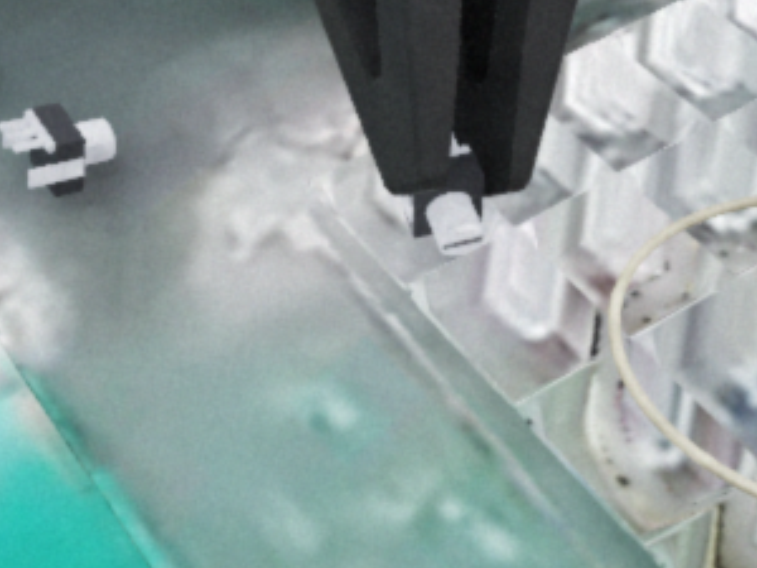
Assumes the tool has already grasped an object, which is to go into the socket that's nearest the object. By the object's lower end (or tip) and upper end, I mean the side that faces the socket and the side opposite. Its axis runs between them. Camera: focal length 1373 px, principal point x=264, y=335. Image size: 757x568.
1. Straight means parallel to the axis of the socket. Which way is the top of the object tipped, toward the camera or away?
toward
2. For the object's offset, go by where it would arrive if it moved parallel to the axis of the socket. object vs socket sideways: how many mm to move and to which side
5 mm, left
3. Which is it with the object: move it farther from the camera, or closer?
Move it farther from the camera, 4 mm.
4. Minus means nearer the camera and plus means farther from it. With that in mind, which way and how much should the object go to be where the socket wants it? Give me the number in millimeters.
+4 mm
